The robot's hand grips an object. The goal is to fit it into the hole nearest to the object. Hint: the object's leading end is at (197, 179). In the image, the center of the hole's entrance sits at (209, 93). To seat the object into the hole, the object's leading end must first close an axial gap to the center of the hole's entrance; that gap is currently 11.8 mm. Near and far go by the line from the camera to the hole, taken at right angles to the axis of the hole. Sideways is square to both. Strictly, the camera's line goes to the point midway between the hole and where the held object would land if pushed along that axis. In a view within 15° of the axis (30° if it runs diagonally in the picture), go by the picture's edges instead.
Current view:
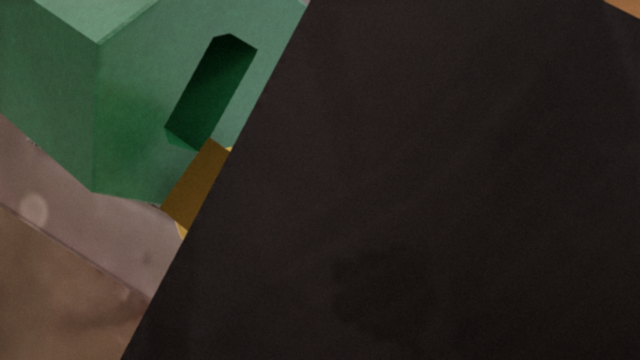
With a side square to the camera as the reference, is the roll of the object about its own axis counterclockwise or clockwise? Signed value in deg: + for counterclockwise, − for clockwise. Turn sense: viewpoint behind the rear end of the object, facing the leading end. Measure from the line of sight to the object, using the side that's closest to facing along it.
5
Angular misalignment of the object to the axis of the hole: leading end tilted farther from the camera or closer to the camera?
farther
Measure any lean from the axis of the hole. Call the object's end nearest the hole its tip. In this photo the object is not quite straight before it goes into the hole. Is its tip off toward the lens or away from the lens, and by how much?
Away from the lens, 2°
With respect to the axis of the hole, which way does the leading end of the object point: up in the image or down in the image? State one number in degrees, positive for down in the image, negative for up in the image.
0
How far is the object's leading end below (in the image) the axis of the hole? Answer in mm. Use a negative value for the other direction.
20.6
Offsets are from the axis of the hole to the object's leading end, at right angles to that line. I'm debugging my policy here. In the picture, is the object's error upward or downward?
Downward
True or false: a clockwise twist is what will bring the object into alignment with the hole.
False
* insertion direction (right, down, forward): [-0.73, -0.49, 0.48]
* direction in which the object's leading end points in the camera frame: [-0.72, -0.48, 0.51]
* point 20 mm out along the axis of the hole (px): (260, 126)
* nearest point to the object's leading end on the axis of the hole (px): (238, 112)
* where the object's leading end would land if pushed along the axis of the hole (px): (169, 158)
